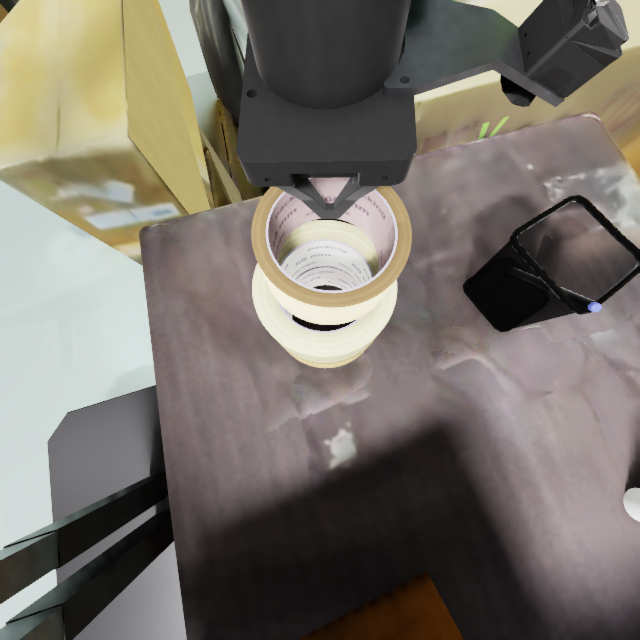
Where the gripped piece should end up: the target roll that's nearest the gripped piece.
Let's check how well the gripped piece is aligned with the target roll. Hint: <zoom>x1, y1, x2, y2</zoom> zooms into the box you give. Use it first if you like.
<zoom>200, 140, 520, 460</zoom>
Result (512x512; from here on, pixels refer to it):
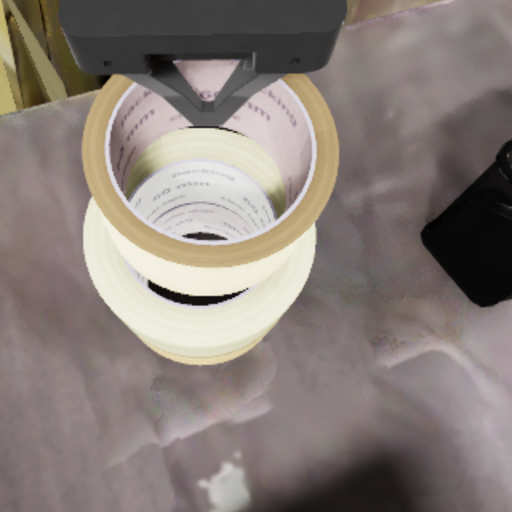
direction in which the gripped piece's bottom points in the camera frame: [-0.01, 0.23, 0.97]
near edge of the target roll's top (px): (200, 347)
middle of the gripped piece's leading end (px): (205, 196)
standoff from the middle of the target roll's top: 7.7 mm
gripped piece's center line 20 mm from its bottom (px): (207, 176)
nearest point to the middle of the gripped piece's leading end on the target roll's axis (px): (198, 224)
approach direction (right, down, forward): [0.03, 0.24, 0.97]

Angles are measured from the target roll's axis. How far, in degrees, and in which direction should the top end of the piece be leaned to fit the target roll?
2° to the left

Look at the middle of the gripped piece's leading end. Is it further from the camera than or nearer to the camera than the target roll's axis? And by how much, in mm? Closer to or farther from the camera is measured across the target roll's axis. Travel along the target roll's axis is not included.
13.9 mm further

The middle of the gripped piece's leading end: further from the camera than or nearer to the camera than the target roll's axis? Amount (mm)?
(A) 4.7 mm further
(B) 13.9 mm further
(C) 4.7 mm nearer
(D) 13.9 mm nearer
B
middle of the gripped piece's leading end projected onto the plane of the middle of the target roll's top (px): (205, 203)
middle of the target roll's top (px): (198, 230)
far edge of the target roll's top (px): (197, 126)
